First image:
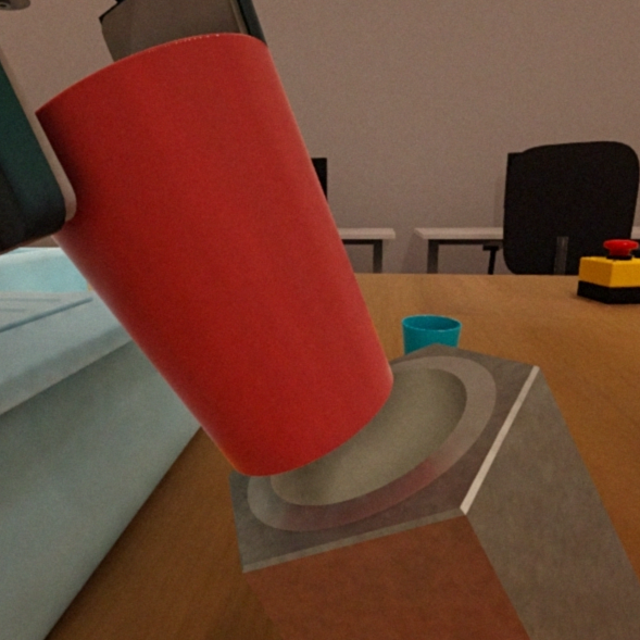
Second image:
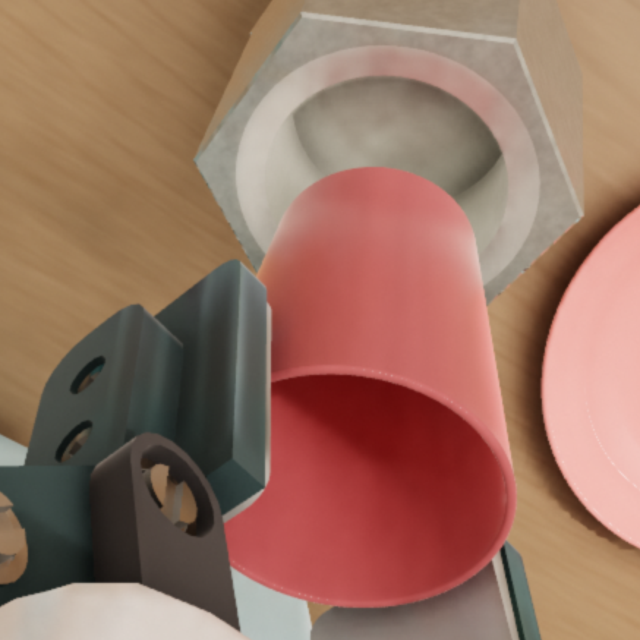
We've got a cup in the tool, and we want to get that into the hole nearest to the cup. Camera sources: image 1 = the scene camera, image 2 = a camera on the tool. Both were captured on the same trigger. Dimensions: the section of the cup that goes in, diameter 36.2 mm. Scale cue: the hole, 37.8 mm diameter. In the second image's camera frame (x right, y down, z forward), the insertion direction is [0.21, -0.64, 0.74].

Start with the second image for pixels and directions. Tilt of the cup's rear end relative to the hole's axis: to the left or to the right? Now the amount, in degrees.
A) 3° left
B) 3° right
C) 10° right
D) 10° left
B

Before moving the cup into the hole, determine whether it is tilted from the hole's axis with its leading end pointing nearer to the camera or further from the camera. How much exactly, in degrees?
0°

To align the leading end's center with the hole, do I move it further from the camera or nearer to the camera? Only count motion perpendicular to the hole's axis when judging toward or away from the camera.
Nearer

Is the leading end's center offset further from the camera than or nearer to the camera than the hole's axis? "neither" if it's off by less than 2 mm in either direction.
Further
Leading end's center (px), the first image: [310, 411]
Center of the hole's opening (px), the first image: [363, 426]
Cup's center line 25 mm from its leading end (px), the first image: [239, 285]
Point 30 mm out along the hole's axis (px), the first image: [284, 278]
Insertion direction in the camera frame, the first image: [0.47, 0.87, 0.14]
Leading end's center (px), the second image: [374, 254]
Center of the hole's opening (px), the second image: [383, 189]
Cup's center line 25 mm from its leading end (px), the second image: [361, 354]
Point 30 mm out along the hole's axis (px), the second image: [358, 300]
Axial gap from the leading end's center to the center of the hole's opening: 7.6 mm
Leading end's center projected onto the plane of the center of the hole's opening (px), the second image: [380, 227]
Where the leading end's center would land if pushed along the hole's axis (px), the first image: [331, 448]

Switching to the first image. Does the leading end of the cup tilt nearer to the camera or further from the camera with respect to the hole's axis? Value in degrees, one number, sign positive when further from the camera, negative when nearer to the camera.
3

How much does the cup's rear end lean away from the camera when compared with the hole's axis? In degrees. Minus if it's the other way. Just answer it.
-3
